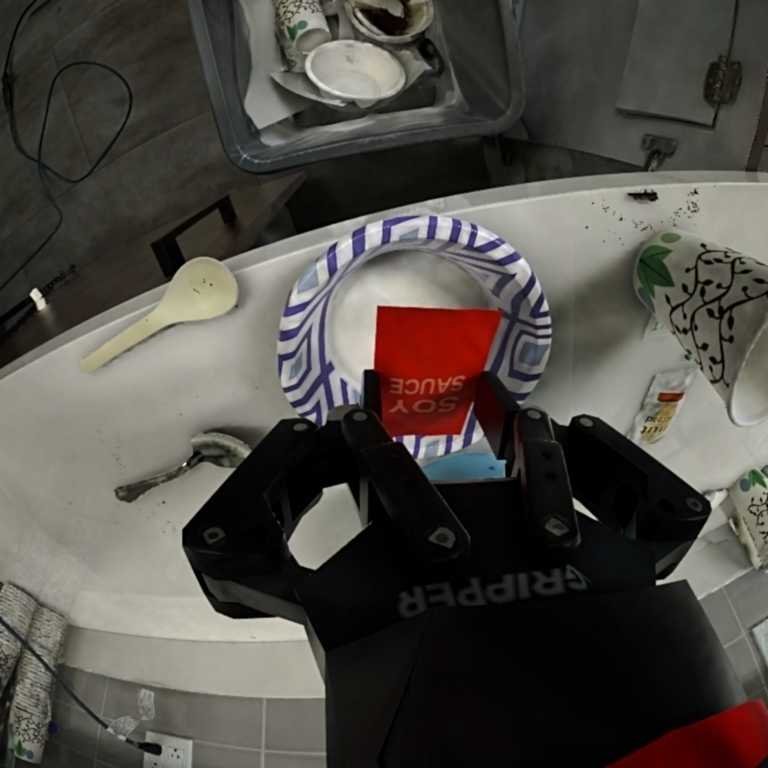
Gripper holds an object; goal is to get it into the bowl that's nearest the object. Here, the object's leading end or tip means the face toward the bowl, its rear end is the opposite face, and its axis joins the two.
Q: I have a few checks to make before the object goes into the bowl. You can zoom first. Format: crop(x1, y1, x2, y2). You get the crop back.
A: crop(180, 80, 610, 510)
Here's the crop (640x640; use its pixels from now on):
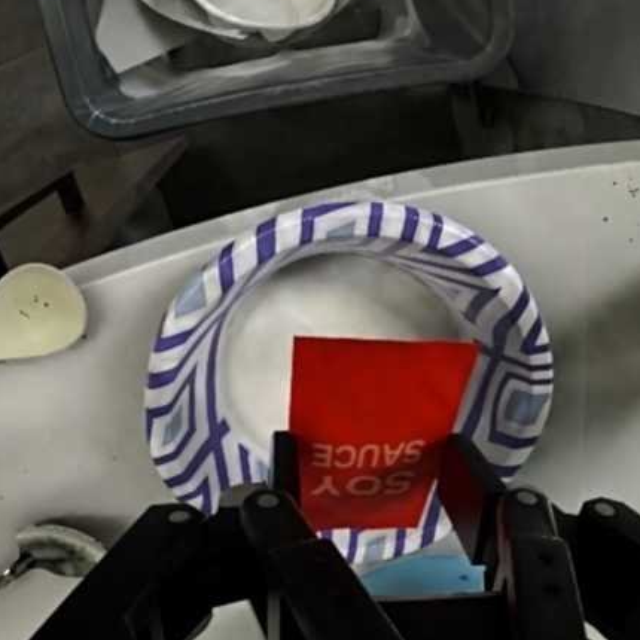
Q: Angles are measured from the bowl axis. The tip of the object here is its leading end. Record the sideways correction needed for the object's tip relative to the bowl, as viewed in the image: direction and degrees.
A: Left, 6°
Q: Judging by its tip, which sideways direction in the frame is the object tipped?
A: Right
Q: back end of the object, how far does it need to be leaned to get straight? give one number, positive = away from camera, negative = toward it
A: -14°
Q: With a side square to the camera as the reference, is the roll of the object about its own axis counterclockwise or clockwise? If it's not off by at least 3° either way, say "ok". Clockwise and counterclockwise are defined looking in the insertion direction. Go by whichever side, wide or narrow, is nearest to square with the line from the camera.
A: clockwise
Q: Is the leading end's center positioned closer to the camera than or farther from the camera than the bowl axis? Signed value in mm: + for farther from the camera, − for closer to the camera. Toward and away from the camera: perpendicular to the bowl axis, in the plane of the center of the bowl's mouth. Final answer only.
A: -11.7
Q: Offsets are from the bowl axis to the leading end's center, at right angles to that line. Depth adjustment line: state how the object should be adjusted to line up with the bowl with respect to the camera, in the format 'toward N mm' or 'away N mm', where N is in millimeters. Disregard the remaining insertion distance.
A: away 11.7 mm
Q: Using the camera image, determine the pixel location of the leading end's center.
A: x=367, y=451
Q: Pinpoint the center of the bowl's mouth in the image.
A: x=358, y=418
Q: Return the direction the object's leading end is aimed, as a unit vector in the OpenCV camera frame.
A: [-0.04, -0.78, 0.63]
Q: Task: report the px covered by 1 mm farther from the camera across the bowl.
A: 2.4
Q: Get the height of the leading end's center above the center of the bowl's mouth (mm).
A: 34.2 mm
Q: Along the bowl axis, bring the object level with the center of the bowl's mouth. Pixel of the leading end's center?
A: x=351, y=391
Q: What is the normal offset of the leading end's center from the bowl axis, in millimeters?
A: 11.7 mm
